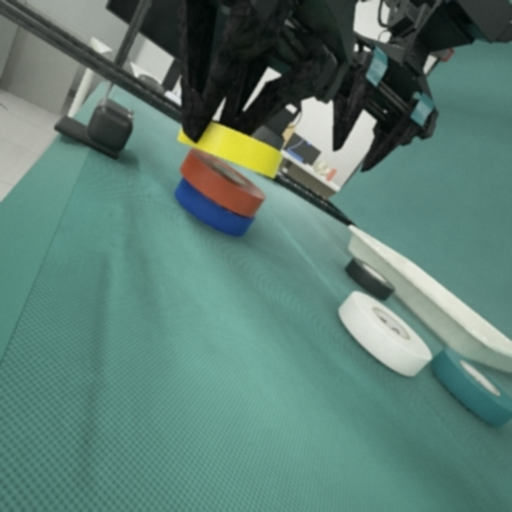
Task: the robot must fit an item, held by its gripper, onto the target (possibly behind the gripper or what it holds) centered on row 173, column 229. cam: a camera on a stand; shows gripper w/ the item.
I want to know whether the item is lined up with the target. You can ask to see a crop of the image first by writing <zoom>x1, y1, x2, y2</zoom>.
<zoom>90, 40, 320, 270</zoom>
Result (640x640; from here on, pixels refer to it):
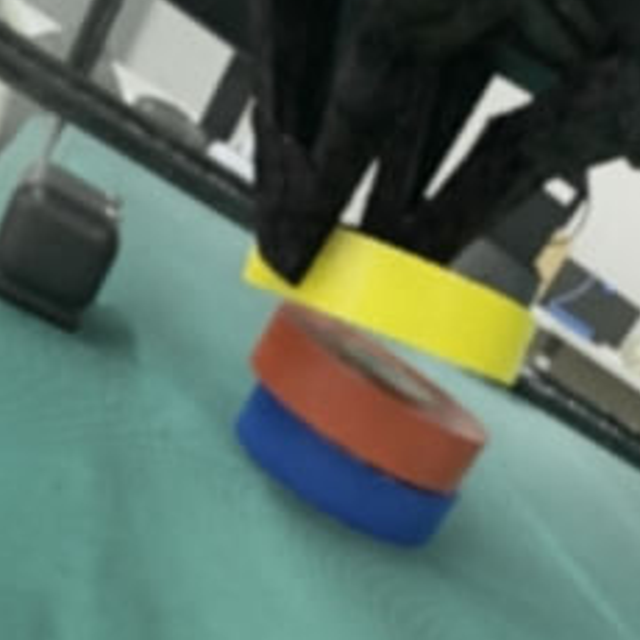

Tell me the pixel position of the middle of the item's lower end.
(380, 334)

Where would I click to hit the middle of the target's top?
(388, 370)

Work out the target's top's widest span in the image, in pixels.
252

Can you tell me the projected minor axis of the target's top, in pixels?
38

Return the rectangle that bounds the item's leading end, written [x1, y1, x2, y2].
[243, 280, 510, 385]

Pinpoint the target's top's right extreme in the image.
(491, 438)

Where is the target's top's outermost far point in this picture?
(396, 355)

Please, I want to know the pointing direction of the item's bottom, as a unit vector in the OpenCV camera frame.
[-0.36, 0.91, 0.23]

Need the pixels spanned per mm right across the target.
3.3

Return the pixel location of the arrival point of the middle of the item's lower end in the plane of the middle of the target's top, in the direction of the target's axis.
(359, 370)

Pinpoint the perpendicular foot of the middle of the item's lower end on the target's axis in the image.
(408, 338)

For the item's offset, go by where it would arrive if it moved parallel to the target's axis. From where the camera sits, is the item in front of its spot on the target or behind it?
in front

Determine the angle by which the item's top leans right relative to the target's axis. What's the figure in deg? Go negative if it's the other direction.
-12.1

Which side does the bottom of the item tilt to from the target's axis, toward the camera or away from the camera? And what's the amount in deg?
6.9° toward

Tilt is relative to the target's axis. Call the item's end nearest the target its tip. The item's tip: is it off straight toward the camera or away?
Toward, by 6.9°.
